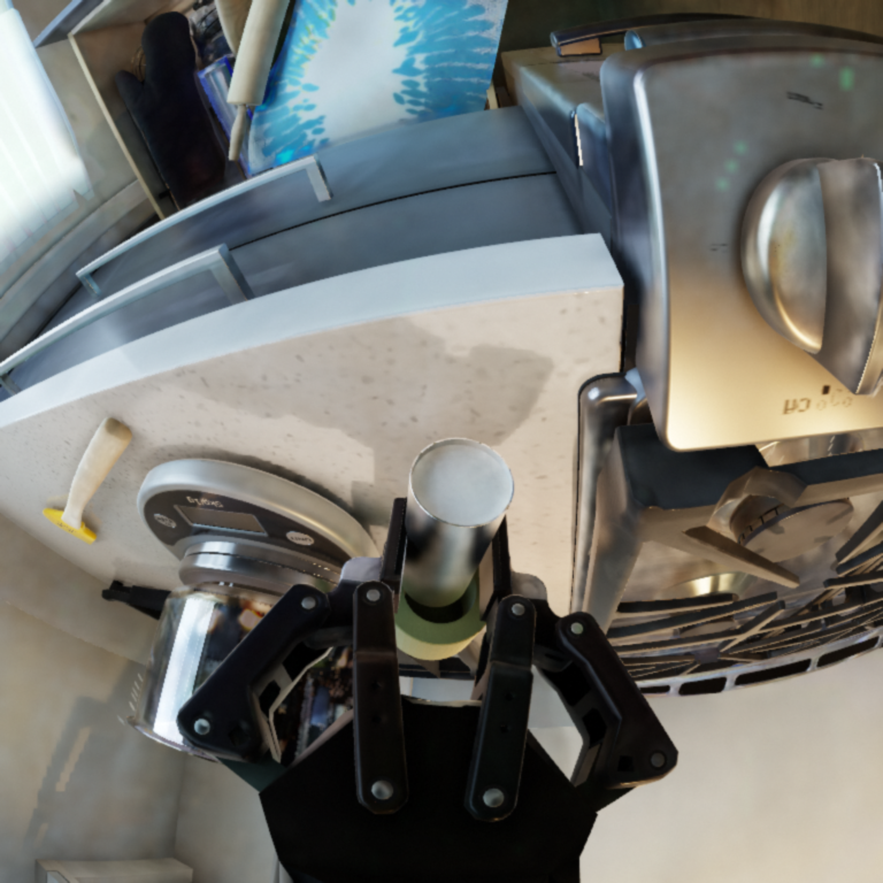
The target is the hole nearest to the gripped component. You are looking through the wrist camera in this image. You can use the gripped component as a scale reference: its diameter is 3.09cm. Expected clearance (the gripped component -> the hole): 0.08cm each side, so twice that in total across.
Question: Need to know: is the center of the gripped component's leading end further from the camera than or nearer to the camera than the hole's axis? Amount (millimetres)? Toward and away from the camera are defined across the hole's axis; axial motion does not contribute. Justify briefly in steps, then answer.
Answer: Leading end at (434, 574), hole at (440, 588)
Gap along the axis ≈ 1.6 mm
Pushed straight in, it lands at (434, 575)
Its miss has a component of 10.3 px further from the camera
Scale that way ≈ 2.08 px/mm
Offset = 10.3 / 2.08 = 5.0 mm
So: further, 5.0 mm
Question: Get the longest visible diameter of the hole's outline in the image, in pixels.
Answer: 73 px
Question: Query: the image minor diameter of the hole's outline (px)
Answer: 68 px
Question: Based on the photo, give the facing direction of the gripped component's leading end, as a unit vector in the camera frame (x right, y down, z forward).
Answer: [-0.12, 0.60, 0.79]
